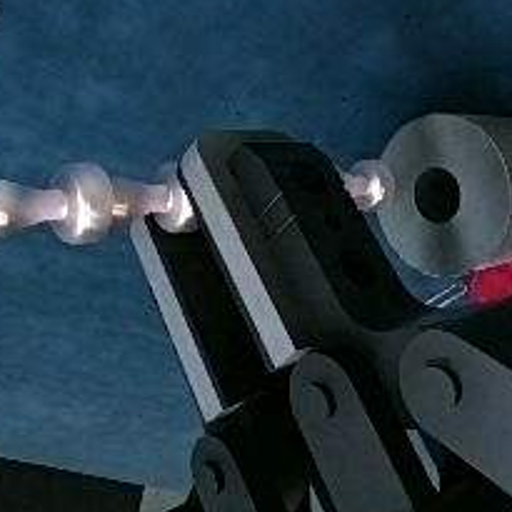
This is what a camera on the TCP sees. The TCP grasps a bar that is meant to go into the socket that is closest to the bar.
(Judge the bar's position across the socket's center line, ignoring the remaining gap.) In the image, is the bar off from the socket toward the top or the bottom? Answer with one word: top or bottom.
top
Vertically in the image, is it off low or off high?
High
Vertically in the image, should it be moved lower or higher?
Lower
